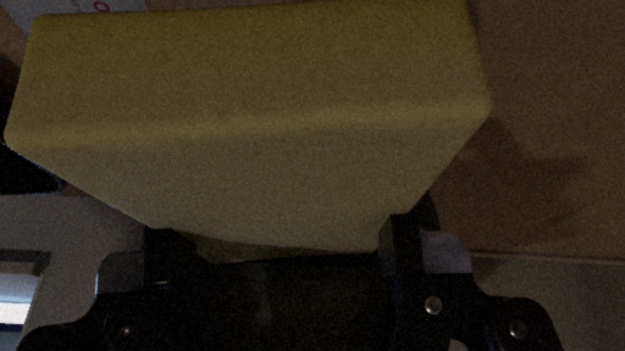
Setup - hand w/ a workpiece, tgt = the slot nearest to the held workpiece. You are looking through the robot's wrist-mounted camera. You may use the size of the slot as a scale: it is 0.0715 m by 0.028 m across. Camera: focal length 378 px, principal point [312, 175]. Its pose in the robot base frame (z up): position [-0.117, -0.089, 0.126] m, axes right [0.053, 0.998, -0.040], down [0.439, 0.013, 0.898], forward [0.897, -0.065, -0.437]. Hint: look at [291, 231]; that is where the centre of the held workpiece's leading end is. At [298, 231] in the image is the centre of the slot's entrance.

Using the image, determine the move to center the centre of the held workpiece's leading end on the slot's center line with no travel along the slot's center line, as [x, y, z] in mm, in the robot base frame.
[0.1, 2.9, -0.7]

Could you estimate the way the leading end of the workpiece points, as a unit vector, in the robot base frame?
[1.00, -0.04, -0.08]

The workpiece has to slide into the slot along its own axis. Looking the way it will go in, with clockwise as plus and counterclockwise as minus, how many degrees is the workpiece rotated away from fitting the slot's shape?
-6°

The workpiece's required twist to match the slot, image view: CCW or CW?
CW

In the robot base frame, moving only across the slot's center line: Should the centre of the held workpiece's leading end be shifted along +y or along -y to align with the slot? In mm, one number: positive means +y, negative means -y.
3

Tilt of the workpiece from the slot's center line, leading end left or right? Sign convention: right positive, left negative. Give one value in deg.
1

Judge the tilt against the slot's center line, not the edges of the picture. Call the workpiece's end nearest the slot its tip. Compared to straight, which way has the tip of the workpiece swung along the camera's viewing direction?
Away from the camera

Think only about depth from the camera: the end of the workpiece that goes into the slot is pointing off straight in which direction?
Away from the camera

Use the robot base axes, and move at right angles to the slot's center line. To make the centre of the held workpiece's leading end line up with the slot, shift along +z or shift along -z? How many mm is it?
1 mm -z
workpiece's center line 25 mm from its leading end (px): [286, 215]
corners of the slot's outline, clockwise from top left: [219, 198], [381, 203], [384, 267], [209, 261]
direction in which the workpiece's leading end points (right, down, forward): [0.01, 0.36, 0.93]
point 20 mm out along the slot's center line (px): [296, 215]
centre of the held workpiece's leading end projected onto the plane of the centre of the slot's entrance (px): [291, 232]
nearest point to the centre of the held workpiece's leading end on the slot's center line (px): [298, 229]
